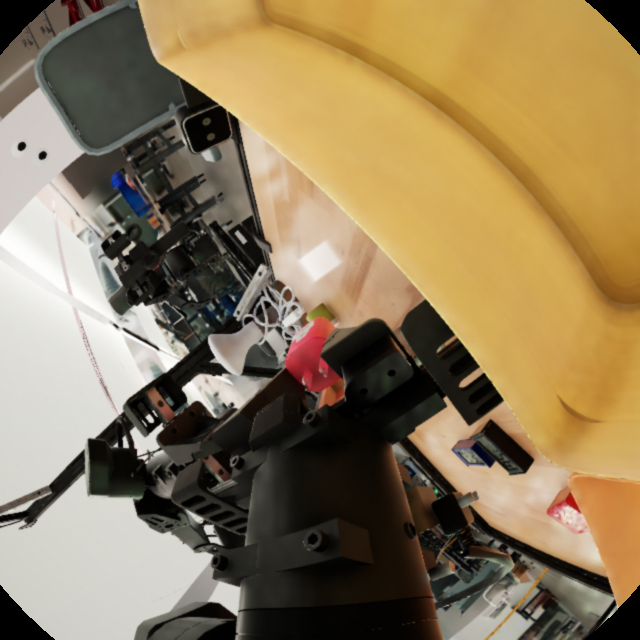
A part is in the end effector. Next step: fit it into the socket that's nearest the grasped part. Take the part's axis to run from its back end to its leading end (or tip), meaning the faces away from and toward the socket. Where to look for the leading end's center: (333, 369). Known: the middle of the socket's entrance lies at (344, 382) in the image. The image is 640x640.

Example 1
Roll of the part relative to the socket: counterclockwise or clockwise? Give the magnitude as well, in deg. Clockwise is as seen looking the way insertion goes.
Clockwise, 1°
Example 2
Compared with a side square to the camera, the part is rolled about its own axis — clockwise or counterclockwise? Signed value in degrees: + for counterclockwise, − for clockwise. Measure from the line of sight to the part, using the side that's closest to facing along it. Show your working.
Across its leading end, its midline runs from (320, 379) to (347, 359)
Square to the camera, that would run from (320, 381) to (346, 357)
So it's rolled about 20° clockwise
Final answer: -20
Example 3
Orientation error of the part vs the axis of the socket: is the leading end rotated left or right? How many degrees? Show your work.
Leading end at (333, 369)
30 mm back along its center line: (305, 339)
If it were straight, that would be at (307, 336)
The difference has a component of 3.4 px left
At about 1.49 px/mm, that's 3.4 / 1.49 = 2.3 mm
Its back end leans asin(2.3 / 30) = 4° that way, so its leading end points right
Final answer: Right, 4°
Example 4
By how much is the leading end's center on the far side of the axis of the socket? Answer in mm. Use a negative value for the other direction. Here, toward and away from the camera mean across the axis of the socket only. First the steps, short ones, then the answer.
Leading end at (333, 369), socket at (344, 382)
Gap along the axis ≈ 10.6 mm
Pushed straight in, it lands at (342, 380)
Its miss has a component of 2.1 px to the far side
Scale that way ≈ 0.47 px/mm
Offset = 2.1 / 0.47 = 4.5 mm
Final answer: 4.5
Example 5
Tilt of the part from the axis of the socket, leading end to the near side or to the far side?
Far side
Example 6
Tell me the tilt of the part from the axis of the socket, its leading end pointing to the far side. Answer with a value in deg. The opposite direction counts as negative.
6
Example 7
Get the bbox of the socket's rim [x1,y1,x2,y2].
[322, 358, 366, 408]
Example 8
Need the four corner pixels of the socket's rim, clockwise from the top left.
(327, 382), (363, 358), (366, 381), (322, 408)
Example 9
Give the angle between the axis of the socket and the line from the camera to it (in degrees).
70°
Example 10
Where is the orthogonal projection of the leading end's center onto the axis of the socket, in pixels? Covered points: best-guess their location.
(335, 370)
